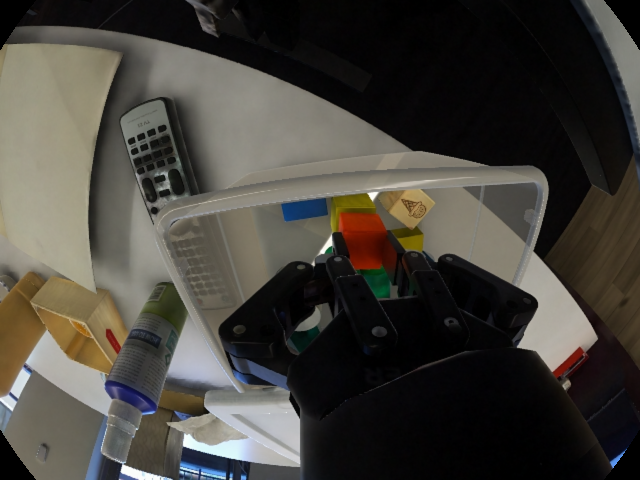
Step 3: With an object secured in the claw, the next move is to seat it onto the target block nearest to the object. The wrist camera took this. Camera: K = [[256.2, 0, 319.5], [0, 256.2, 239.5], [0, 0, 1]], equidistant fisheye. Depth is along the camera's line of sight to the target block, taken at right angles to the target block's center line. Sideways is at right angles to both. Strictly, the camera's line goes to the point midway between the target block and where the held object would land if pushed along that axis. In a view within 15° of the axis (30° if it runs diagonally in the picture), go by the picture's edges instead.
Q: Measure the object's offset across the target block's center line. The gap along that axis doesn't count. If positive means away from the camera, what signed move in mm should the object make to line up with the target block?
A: -2.2 mm
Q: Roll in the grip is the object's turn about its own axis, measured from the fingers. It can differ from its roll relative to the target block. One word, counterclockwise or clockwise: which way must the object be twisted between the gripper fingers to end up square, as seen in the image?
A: counterclockwise
